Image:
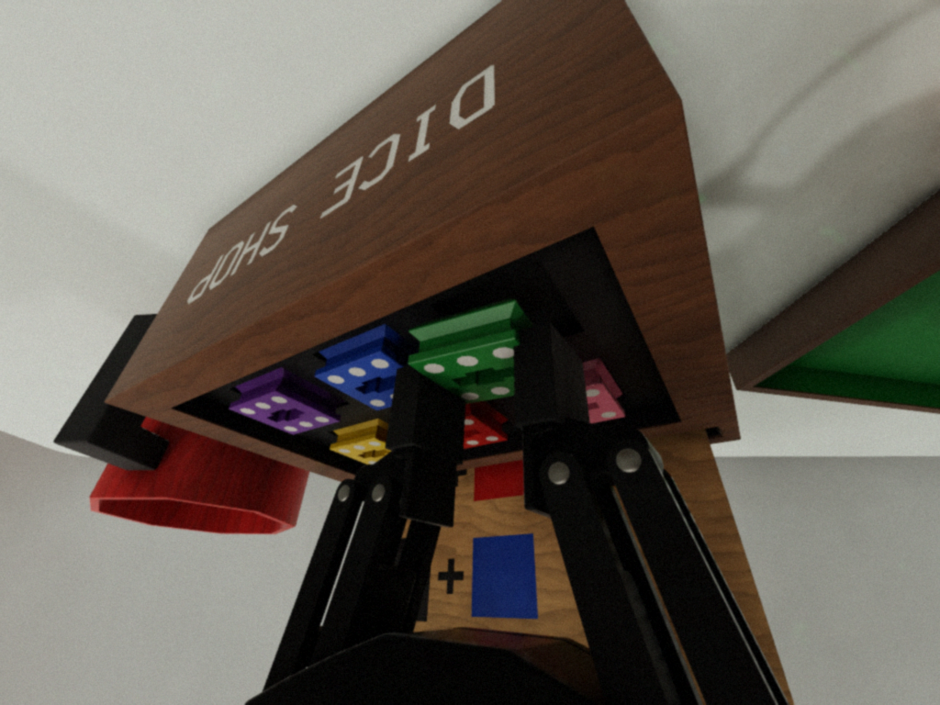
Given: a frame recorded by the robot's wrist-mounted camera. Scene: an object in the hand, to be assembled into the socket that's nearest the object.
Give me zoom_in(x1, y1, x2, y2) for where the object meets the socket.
zoom_in(340, 120, 660, 440)
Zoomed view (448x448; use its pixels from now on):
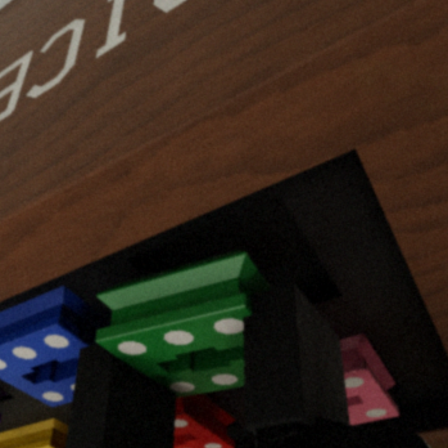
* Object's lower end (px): x=204, y=302
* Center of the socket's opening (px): x=237, y=278
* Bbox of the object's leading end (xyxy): [104, 242, 296, 346]
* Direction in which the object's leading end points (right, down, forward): [0.04, -0.87, 0.49]
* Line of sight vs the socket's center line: 51 degrees
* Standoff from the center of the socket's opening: 4.8 mm
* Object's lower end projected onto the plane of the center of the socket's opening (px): x=204, y=280
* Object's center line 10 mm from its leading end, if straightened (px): x=204, y=352
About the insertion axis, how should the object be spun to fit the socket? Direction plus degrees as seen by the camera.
CCW 4°
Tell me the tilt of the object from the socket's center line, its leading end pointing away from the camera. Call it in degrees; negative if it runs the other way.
-4
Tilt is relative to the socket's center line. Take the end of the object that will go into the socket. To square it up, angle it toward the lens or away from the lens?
Away from the lens
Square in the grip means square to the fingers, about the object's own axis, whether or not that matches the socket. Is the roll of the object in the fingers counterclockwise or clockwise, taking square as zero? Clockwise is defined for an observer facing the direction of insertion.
Clockwise
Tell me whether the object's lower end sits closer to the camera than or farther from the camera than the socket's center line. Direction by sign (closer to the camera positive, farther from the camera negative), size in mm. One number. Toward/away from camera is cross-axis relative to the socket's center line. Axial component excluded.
-0.3
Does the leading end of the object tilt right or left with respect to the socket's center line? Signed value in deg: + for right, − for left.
1
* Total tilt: 4 degrees
